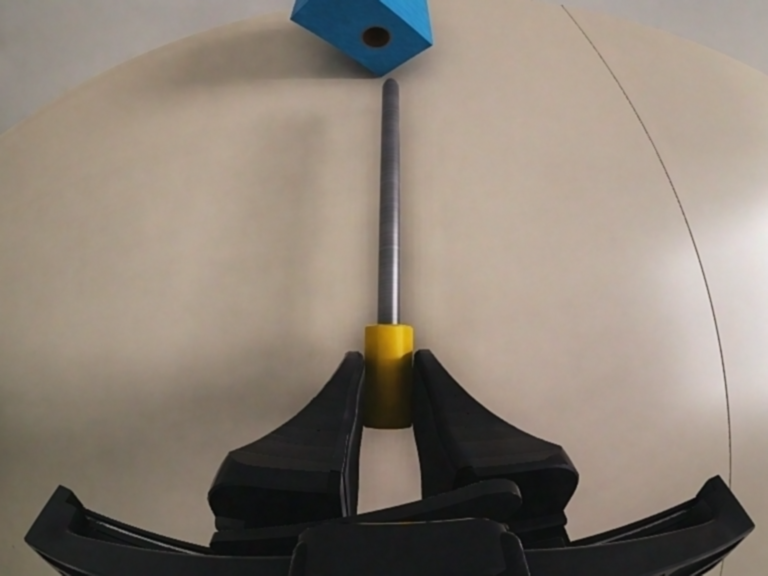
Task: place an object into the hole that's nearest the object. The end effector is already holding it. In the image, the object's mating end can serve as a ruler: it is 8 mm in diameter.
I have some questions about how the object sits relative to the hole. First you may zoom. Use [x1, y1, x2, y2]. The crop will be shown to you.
[310, 20, 460, 170]
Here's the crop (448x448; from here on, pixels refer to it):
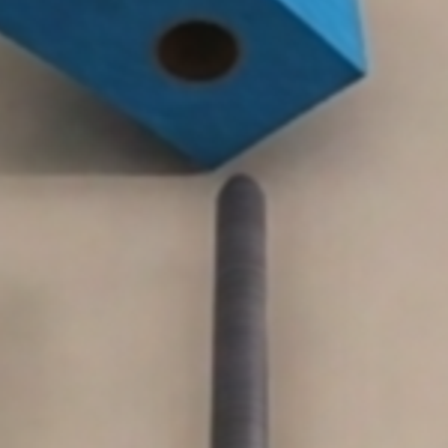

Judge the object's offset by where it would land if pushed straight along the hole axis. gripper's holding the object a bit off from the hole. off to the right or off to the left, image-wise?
to the right

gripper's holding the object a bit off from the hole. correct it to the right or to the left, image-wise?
to the left

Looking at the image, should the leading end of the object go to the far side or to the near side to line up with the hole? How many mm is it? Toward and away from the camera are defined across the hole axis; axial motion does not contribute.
near side, 7 mm

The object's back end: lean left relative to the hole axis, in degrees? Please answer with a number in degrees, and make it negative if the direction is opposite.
1

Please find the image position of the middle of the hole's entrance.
(197, 51)

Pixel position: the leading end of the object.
(241, 184)

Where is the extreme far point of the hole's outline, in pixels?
(198, 80)

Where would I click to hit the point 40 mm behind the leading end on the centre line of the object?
(240, 379)

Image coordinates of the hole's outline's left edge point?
(157, 52)

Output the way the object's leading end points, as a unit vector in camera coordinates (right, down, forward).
[0.01, -0.97, 0.23]

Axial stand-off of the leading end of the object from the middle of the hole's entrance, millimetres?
27 mm

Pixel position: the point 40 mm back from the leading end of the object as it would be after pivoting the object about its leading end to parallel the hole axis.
(243, 381)

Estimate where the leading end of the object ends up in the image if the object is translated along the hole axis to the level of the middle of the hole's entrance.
(239, 81)
